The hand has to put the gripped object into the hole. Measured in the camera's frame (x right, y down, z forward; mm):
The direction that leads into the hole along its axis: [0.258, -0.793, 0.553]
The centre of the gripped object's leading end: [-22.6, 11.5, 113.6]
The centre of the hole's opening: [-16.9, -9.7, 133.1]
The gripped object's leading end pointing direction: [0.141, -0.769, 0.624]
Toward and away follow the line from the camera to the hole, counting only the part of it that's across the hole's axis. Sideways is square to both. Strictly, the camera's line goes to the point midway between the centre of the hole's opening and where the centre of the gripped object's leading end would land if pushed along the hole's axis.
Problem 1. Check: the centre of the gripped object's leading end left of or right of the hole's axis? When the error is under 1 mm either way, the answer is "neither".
neither
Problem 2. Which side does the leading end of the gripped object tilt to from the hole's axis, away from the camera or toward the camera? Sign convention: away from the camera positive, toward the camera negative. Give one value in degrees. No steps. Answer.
6
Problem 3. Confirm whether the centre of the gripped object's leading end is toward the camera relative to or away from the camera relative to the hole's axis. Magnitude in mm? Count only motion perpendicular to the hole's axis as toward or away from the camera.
Toward, 4.3 mm
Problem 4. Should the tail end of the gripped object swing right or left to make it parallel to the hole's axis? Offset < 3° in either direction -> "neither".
Left
